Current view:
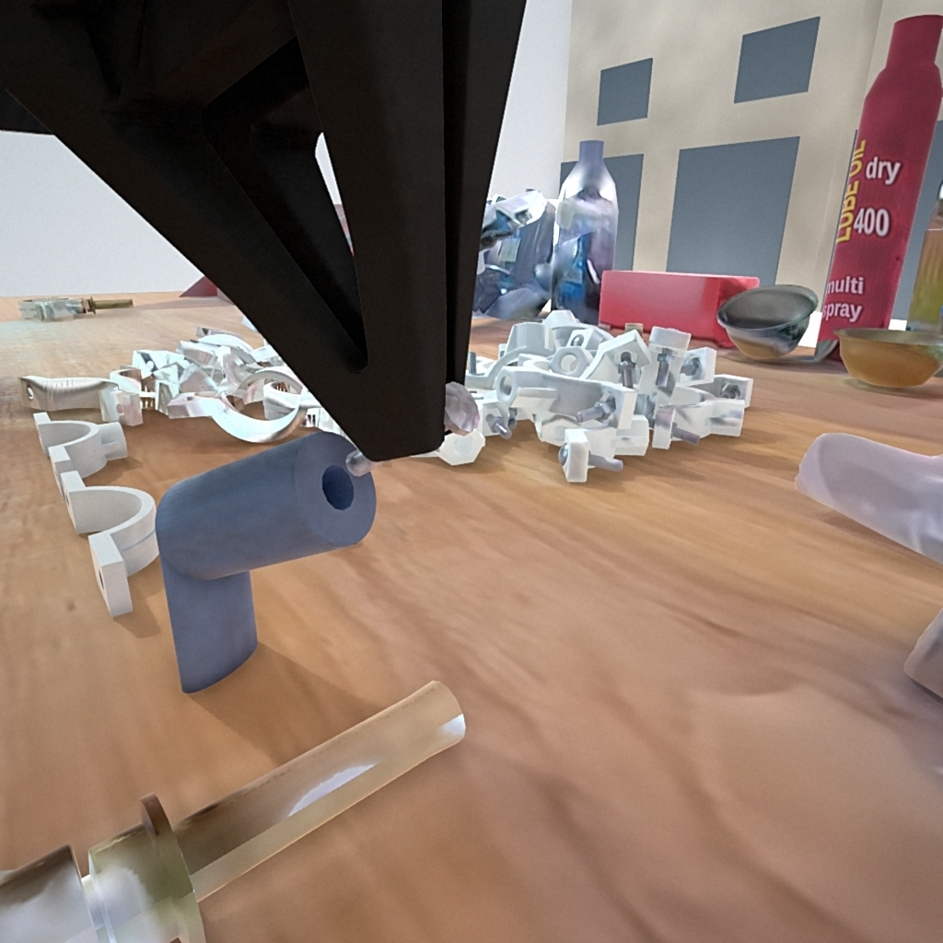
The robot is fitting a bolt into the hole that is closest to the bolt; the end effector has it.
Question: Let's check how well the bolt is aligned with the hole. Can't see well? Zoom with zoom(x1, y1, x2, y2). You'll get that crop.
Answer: zoom(220, 330, 510, 620)
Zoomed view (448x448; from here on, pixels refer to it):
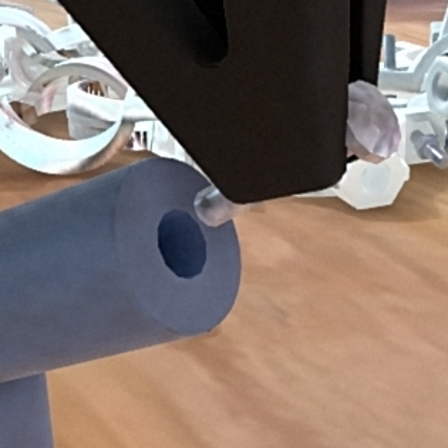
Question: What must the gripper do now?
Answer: Tilt the bolt's rear end 7° down in the image and 9° away from the camera, pivoting on its leading end. Shift the bolt 3 mm down in the image and 4 mm away from the camera. Then push it straight in.
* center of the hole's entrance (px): (182, 244)
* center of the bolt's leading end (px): (210, 208)
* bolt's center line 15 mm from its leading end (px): (296, 161)
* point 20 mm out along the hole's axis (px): (313, 204)
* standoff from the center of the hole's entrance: 9 mm
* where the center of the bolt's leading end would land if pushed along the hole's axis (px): (156, 225)
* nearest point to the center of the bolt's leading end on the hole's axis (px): (235, 228)
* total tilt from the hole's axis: 11°
